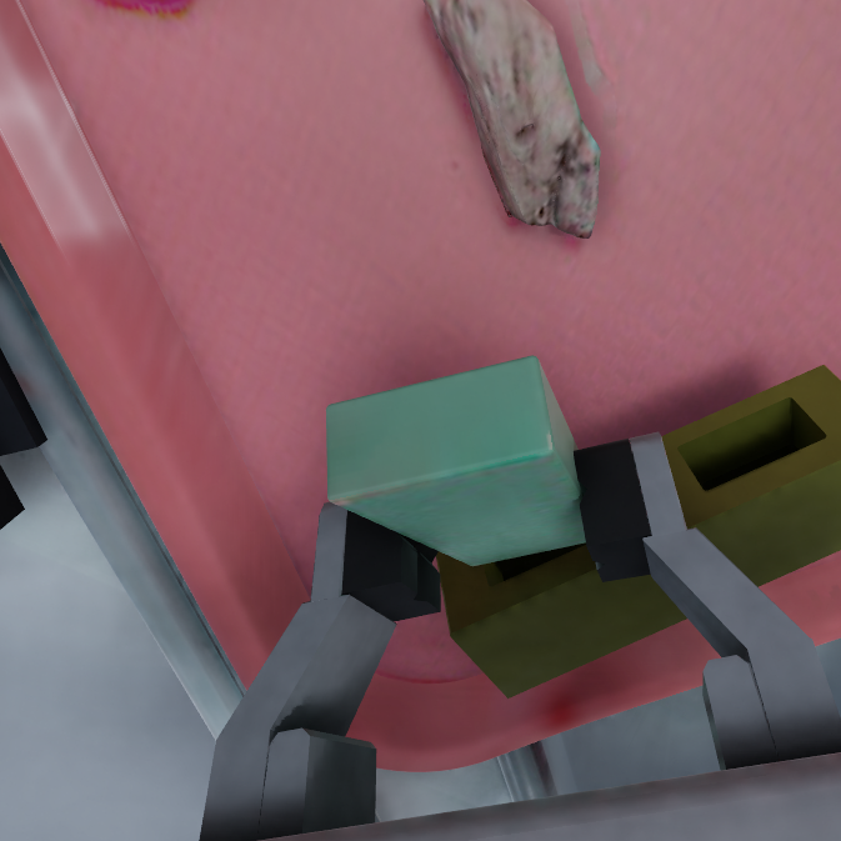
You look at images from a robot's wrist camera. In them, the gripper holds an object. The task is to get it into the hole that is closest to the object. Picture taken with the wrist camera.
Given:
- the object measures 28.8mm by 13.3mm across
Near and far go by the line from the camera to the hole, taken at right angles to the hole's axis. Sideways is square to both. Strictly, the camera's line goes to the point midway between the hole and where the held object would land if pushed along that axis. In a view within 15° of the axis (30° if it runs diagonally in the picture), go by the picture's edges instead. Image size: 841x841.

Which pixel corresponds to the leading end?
x=532, y=522

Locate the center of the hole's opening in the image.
x=542, y=534

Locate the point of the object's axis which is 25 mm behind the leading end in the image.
x=504, y=494

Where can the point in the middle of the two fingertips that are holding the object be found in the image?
x=498, y=474

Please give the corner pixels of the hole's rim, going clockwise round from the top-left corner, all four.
x=476, y=535, x=591, y=484, x=613, y=532, x=488, y=587

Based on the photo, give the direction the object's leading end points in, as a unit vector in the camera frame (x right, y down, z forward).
[0.19, 0.41, 0.89]

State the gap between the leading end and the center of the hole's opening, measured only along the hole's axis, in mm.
10 mm

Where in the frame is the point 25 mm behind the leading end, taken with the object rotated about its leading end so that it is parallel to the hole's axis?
x=491, y=449

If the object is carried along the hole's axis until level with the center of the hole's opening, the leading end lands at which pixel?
x=545, y=546

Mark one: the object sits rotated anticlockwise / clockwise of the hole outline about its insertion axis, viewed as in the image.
clockwise

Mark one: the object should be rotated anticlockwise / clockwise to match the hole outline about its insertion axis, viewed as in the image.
anticlockwise

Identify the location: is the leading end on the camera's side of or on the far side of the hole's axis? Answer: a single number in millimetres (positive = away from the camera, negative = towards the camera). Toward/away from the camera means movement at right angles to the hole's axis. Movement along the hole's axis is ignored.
-3

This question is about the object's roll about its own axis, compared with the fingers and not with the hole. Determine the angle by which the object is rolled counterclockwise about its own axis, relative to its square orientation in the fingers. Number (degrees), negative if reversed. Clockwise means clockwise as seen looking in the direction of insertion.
1

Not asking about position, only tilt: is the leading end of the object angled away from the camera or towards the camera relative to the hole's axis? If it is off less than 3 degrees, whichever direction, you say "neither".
away

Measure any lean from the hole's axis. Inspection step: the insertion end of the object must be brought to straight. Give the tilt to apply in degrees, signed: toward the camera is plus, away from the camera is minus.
22°
